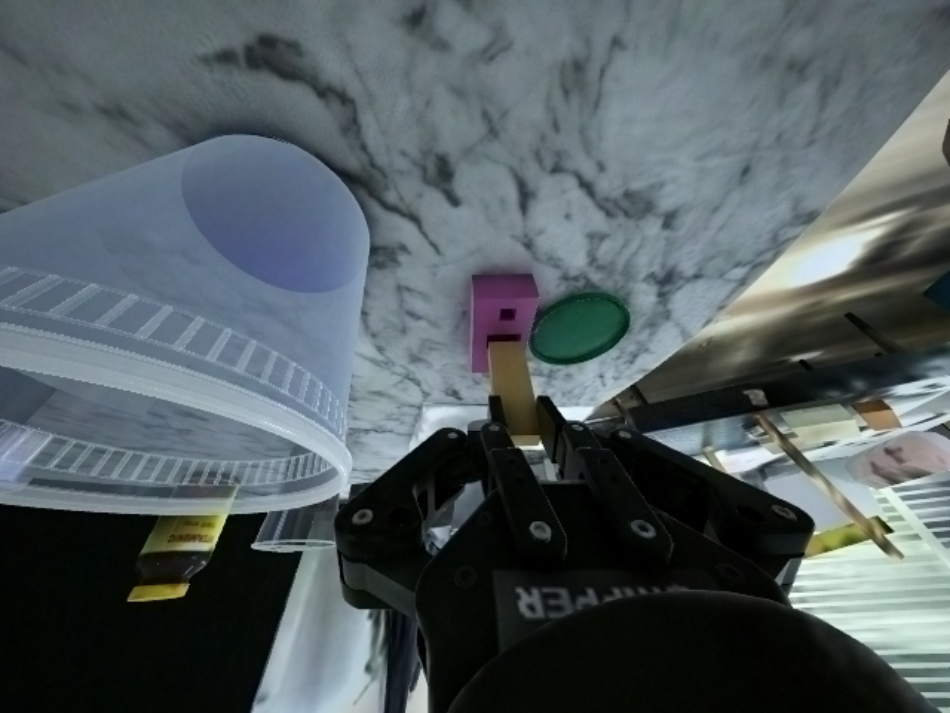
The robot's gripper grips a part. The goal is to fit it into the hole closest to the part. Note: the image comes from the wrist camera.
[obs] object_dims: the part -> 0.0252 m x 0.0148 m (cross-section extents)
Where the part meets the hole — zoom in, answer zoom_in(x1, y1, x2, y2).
zoom_in(410, 310, 580, 480)
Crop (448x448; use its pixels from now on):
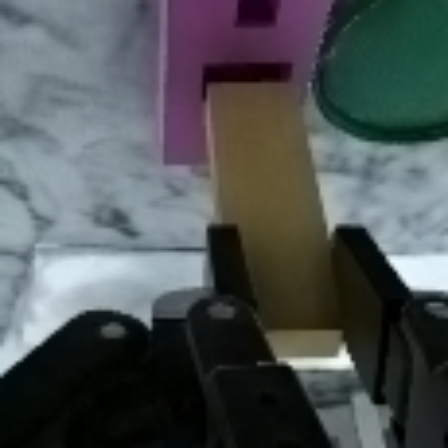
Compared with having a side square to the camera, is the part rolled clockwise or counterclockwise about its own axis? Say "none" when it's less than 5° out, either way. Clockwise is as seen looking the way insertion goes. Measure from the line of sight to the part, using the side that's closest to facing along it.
Clockwise
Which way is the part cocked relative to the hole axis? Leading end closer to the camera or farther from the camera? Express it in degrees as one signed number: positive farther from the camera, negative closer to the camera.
3
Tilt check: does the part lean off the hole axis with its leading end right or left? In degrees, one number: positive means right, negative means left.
1
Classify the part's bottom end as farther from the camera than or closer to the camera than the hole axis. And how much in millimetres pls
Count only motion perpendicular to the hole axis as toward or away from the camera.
2 mm closer
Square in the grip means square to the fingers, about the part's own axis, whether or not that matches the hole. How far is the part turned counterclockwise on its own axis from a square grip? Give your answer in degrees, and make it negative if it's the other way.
1
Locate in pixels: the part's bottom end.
[249, 99]
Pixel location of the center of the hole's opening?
[246, 81]
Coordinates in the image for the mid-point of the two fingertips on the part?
[281, 266]
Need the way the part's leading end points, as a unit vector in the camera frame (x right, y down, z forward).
[-0.04, -0.75, 0.66]
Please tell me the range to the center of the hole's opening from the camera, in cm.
22.0 cm
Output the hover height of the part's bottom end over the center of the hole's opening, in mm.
8
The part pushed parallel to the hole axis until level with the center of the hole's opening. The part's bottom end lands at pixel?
[245, 78]
